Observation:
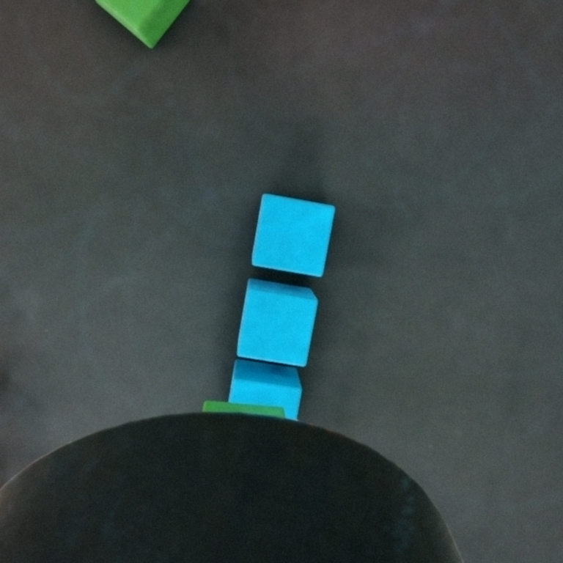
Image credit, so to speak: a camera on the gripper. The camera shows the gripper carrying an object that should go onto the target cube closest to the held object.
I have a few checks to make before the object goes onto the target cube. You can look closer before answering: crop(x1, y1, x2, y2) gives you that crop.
crop(140, 330, 330, 520)
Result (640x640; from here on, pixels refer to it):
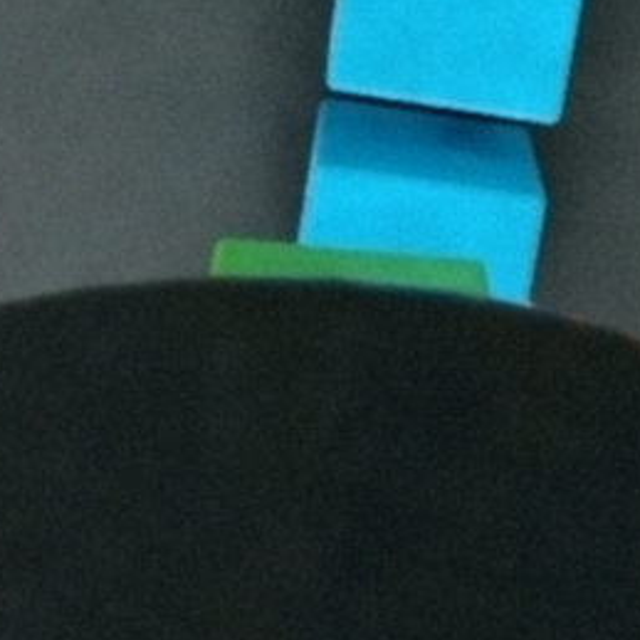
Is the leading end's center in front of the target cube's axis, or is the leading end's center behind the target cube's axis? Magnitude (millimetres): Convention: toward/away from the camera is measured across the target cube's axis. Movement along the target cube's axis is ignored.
In front, 2.6 mm
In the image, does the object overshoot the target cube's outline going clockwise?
No.
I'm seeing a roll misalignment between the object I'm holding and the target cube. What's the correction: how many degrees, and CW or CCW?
3.7° CW
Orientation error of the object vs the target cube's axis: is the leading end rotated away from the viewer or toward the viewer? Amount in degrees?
Away, 1.0°
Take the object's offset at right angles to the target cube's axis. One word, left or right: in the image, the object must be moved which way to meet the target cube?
right
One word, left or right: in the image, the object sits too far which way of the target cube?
left
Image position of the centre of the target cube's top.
(412, 290)
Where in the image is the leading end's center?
(340, 373)
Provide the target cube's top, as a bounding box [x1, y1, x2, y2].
[278, 161, 548, 416]
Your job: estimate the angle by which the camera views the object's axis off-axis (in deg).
23.3°
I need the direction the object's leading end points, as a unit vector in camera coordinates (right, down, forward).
[-0.05, -0.13, 0.99]
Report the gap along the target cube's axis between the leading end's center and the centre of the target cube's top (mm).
30.5 mm
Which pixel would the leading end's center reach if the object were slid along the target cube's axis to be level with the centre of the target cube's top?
(344, 272)
